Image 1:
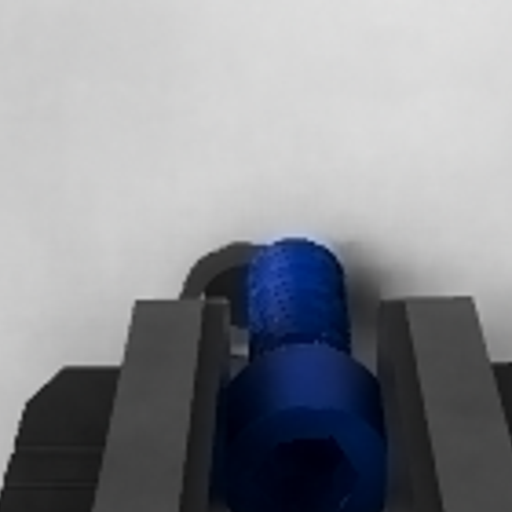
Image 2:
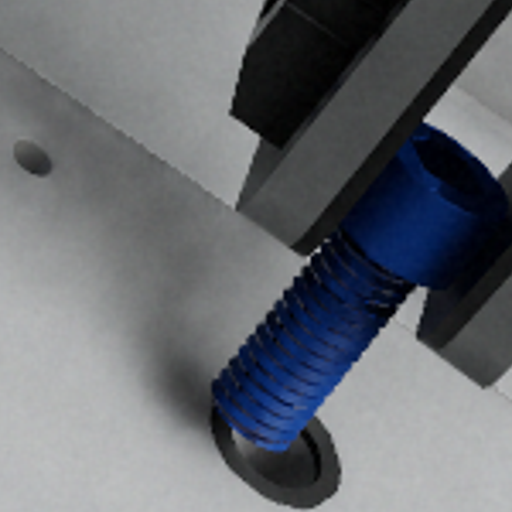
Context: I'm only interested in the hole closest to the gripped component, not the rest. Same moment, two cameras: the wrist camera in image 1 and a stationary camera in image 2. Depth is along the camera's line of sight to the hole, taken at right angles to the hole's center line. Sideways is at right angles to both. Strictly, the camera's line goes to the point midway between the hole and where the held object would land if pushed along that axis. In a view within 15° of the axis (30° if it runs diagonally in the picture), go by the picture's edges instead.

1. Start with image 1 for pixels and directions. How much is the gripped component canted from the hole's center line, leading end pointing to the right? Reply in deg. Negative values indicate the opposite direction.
-1
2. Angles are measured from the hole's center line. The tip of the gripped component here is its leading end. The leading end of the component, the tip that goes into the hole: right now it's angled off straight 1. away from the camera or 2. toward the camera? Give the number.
2
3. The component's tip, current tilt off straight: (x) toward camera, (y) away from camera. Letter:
x
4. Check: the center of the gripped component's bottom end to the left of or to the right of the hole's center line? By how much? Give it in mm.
4.2 mm right
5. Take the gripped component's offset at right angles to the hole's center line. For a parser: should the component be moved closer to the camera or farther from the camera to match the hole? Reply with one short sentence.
It should be moved farther from the camera.
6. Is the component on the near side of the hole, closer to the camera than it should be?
Yes
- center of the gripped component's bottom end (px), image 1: [296, 276]
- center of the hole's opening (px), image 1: [247, 312]
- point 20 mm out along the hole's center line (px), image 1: [242, 386]
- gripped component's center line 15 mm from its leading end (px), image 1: [301, 376]
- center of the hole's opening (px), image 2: [276, 445]
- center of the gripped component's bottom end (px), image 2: [248, 417]
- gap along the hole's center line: 4.2 mm
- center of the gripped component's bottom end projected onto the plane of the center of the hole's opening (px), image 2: [220, 446]
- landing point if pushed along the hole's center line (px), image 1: [295, 264]
